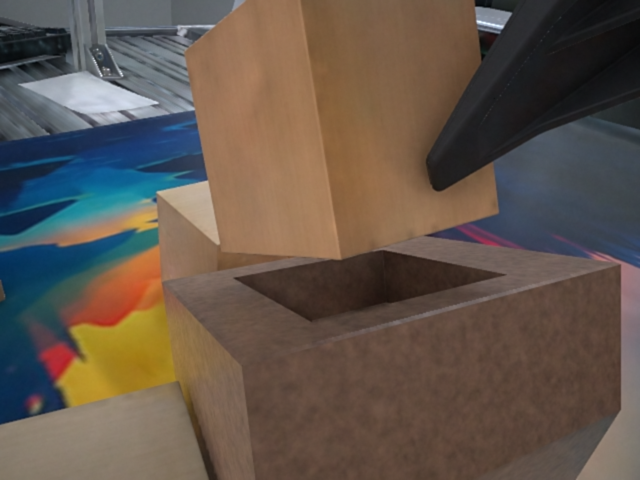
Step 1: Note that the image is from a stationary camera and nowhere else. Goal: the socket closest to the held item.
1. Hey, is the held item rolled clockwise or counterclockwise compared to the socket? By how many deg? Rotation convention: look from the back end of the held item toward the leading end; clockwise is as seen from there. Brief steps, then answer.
Across its leading end, its midline runs from (269,256) to (420,217)
Matched to the socket, that would run from (261,255) to (430,217)
So it's rolled about 10° counterclockwise
Answer: counterclockwise, 10 degrees

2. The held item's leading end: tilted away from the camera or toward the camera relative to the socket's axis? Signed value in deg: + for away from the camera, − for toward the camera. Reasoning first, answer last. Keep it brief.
If it were straight, the held item would be seen about 82° from end-on
It's seen about 83° from end-on
Its back end leans 83 - 82 = 1° away from the camera, so its leading end points toward the camera
Answer: -1

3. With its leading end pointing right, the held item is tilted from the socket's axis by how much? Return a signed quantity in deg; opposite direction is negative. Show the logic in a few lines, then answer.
Leading end at (353,234)
50 mm back along its center line: (325,56)
If it were straight, that would be at (338,53)
The difference has a component of 12.7 px left
At about 3.65 px/mm, that's 12.7 / 3.65 = 3.5 mm
Its back end leans asin(3.5 / 50) = 4° that way, so its leading end points right
Answer: +4
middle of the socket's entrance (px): (356,276)
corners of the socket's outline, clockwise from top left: (232,277), (382,249), (508,274), (312,322)
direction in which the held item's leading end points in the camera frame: [0.16, 0.98, 0.12]
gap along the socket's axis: 12.4 mm
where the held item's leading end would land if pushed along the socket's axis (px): (356,276)
